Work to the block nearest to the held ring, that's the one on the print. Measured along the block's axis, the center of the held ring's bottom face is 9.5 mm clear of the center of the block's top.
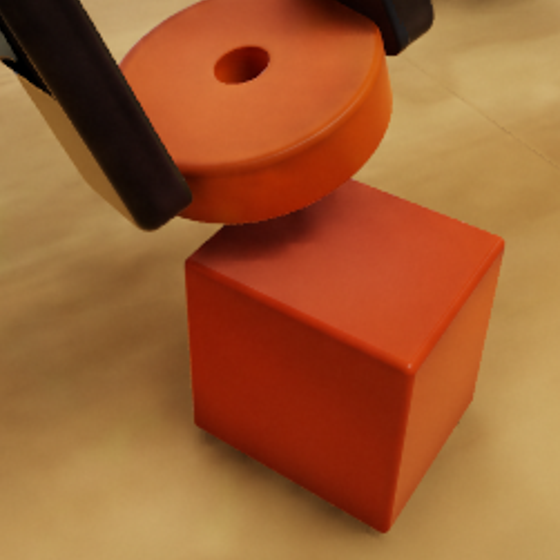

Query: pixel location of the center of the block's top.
[347, 246]
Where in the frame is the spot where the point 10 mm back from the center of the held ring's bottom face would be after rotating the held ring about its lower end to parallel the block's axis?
[257, 57]
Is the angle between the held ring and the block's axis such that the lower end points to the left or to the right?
Right
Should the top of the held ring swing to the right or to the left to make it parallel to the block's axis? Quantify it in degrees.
Right, 14°
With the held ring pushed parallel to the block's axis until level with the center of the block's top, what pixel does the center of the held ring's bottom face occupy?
[257, 178]
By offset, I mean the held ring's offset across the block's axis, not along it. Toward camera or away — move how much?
14 mm toward the camera.
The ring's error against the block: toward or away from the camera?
Away
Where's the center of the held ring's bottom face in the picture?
[257, 122]
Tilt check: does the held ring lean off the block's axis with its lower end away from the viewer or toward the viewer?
Away
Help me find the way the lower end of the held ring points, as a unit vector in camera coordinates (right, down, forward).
[0.25, 0.68, 0.69]
